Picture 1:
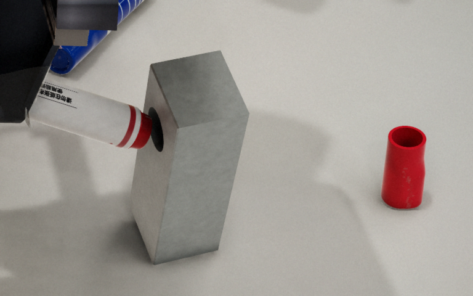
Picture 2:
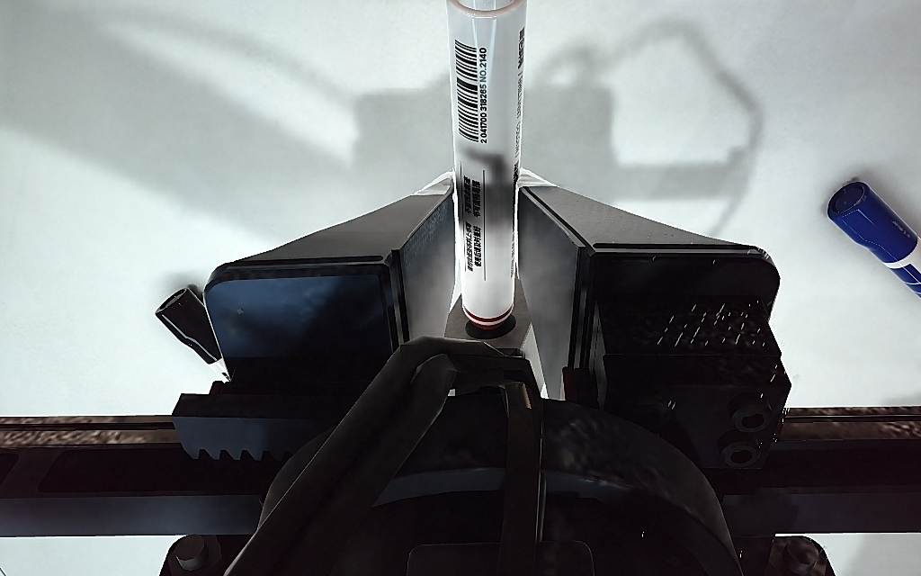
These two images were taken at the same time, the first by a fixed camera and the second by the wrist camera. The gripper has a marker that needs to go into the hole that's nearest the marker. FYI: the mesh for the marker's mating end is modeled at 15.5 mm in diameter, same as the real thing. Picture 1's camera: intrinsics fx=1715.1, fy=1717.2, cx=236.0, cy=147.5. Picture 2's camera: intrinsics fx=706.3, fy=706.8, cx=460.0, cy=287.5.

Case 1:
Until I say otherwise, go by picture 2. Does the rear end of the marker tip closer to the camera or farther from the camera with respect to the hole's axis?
closer
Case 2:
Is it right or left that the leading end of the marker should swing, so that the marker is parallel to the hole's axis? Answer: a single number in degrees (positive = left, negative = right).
-5
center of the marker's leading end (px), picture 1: (145, 132)
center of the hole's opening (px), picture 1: (155, 129)
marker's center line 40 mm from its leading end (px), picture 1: (42, 99)
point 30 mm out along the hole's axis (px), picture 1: (74, 146)
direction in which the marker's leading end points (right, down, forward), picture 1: [0.85, 0.27, 0.45]
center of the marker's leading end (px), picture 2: (487, 313)
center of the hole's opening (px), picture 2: (490, 324)
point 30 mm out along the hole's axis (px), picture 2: (474, 239)
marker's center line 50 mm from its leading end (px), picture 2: (487, 212)
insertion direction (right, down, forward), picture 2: [0.18, 0.86, 0.48]
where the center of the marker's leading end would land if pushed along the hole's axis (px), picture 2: (489, 324)
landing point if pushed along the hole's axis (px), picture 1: (156, 129)
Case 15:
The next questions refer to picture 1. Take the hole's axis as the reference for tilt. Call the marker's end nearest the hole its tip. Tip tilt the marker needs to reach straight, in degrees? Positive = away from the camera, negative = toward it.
-12°
